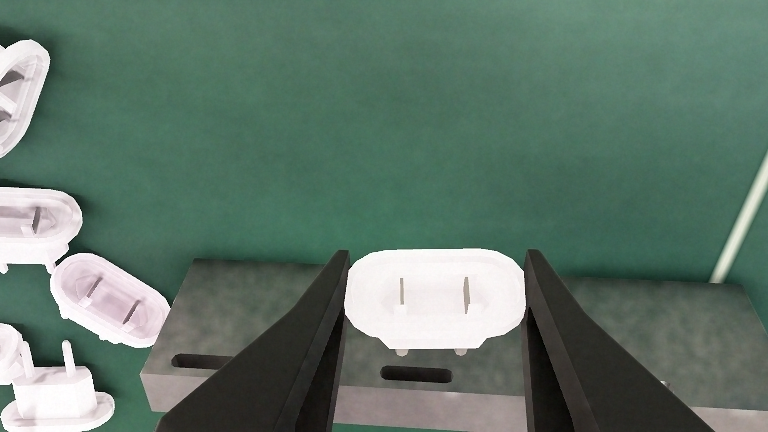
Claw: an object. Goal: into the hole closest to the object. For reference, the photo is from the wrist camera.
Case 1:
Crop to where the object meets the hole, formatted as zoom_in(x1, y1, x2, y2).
zoom_in(270, 132, 570, 432)
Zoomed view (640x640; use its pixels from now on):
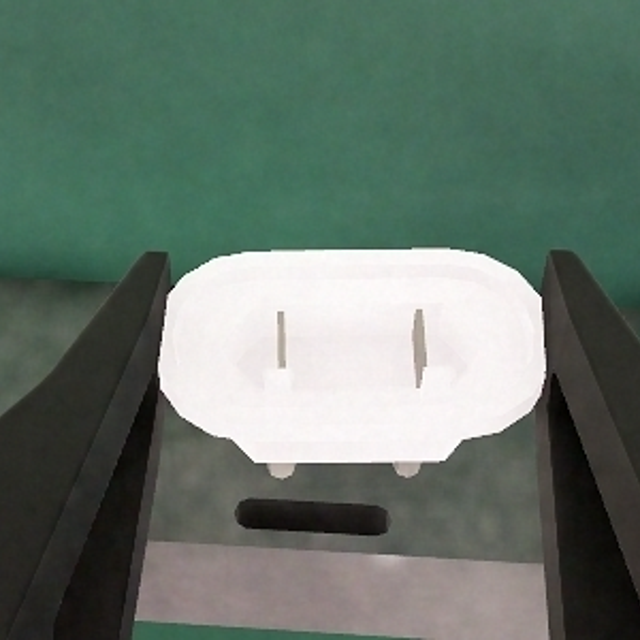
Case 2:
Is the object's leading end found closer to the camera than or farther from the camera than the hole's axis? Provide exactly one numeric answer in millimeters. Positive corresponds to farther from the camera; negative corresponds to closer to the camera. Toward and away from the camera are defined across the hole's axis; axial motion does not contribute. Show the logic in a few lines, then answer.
Leading end at (343, 469), hole at (312, 516)
Gap along the axis ≈ 13.5 mm
Pushed straight in, it lands at (340, 531)
Its miss has a component of 12.9 px closer to the camera
Scale that way ≈ 5.35 px/mm
Offset = 12.9 / 5.35 = 2.4 mm
Final answer: -2.4
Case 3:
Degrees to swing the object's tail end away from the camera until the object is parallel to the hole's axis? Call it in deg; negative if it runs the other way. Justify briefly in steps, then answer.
If it were straight, the object would be seen about 42° from end-on
It's seen about 24° from end-on
Its tail end leans 42 - 24 = 18° closer to the camera, so its leading end points farther from the camera
Final answer: 18
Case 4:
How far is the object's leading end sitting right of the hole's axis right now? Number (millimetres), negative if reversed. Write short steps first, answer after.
Leading end at (343, 469), hole at (312, 516)
Gap along the axis ≈ 13.5 mm
Pushed straight in, it lands at (340, 531)
Its miss has a component of 28.4 px right
Scale that way ≈ 6.78 px/mm
Offset = 28.4 / 6.78 = 4.2 mm
Final answer: 4.2
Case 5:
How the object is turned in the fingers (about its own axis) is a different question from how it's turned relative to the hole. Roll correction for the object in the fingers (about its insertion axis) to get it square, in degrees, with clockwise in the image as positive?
4°
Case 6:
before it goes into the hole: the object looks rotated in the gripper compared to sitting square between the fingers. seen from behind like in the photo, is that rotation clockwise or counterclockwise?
counterclockwise
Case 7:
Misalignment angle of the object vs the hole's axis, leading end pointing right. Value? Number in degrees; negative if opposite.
0
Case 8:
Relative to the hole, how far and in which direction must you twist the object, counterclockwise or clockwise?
Twist it 4° clockwise.
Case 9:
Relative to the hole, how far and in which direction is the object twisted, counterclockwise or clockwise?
It's twisted 4° counterclockwise.
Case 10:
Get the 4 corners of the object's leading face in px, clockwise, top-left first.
(269, 457), (416, 455), (418, 481), (269, 483)
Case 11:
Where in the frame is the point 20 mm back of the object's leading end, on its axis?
(347, 405)
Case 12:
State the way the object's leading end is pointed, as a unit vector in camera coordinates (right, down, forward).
[0.03, 0.58, 0.82]
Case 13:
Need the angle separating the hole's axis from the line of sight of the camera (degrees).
40
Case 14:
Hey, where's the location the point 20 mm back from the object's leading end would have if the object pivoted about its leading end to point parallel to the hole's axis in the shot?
(349, 367)
